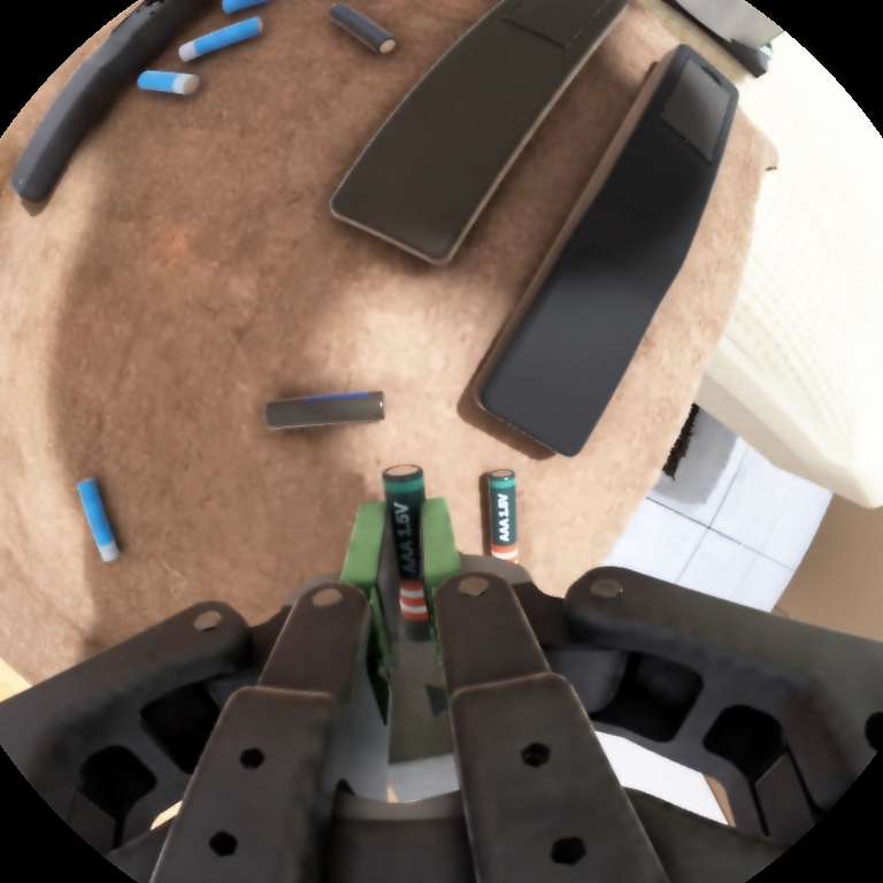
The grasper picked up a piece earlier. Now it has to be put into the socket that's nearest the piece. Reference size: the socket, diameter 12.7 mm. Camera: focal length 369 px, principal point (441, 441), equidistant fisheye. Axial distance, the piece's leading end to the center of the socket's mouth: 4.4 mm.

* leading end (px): (420, 612)
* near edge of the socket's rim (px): (424, 642)
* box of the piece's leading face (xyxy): [402, 602, 437, 623]
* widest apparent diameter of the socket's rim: 43 px
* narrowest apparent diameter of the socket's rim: 28 px
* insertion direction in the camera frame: [0.08, 0.97, 0.24]
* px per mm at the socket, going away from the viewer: 2.2
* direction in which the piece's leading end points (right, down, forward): [0.08, 0.97, 0.23]
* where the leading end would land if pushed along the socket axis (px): (421, 623)
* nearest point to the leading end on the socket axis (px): (421, 616)
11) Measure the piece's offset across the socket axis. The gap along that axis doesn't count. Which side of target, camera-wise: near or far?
Far.
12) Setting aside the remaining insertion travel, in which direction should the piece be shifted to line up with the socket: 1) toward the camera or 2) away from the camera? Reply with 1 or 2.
1
